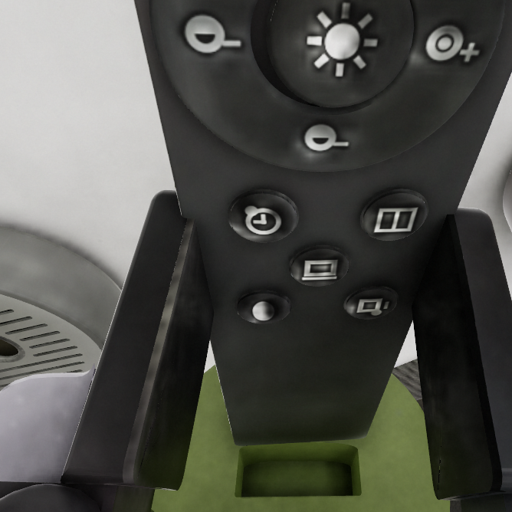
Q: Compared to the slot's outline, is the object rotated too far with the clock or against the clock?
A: against

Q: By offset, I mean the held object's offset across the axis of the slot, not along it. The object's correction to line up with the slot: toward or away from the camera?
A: Toward

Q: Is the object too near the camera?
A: No

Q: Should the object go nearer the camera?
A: Yes

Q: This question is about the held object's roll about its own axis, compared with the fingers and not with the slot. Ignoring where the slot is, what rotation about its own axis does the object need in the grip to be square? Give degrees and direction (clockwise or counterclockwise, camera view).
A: 5° clockwise

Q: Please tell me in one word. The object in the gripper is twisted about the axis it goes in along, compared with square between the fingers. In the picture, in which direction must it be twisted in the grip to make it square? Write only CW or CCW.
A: CW

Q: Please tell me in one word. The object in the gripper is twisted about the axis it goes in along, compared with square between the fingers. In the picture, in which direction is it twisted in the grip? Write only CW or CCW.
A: CCW

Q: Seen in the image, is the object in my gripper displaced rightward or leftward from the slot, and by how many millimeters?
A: Leftward, 1 mm
